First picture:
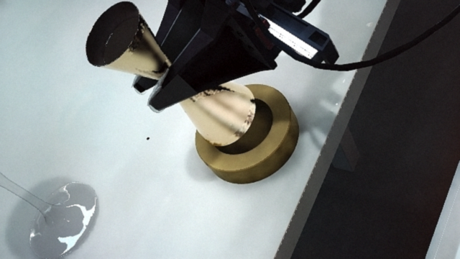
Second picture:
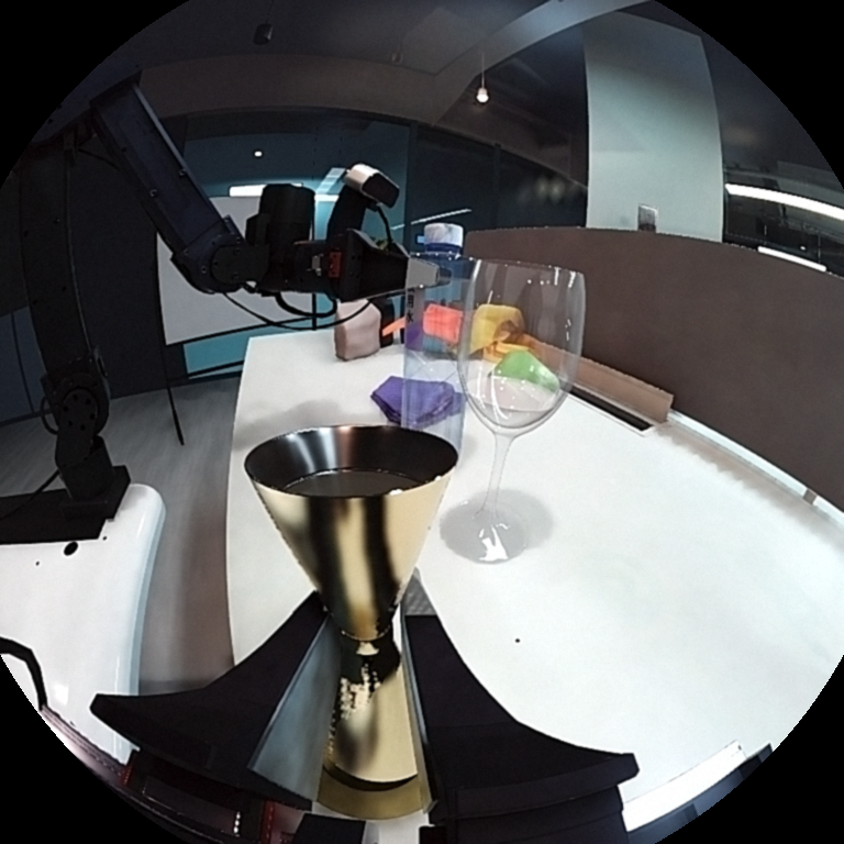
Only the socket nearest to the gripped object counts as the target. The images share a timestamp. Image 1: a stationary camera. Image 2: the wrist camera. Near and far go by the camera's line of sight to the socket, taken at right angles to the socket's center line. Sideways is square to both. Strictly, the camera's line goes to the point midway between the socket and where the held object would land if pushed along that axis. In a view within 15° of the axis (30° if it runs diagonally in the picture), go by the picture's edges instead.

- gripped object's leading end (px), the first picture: (226, 114)
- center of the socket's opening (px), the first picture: (241, 125)
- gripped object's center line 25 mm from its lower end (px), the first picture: (207, 101)
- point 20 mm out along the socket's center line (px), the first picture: (230, 111)
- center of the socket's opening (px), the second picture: (371, 740)
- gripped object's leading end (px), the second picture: (381, 728)
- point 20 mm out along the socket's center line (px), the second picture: (367, 733)
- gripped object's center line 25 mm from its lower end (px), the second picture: (377, 703)
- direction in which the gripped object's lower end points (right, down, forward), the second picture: [-0.02, 0.97, 0.23]
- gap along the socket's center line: 15.4 mm
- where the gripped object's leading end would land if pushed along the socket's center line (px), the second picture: (383, 733)
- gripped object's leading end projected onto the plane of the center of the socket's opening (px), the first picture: (234, 125)
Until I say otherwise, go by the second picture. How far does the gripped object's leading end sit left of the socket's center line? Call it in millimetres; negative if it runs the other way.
-5.2
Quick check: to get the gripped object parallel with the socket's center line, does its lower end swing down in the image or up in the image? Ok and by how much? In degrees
12° up
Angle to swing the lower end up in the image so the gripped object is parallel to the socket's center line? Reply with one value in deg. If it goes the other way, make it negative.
12
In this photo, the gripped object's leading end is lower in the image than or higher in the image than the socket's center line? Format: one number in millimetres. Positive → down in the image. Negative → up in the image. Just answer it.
-3.7
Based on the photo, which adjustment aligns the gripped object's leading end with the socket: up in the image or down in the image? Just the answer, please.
down
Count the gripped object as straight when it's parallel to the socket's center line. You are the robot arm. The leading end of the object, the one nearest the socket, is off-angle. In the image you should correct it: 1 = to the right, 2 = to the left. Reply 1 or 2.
2
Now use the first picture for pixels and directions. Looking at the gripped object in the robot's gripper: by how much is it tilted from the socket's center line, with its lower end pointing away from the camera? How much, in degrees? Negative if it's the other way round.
4
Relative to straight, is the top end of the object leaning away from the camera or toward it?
It leans 4 degrees toward the camera.
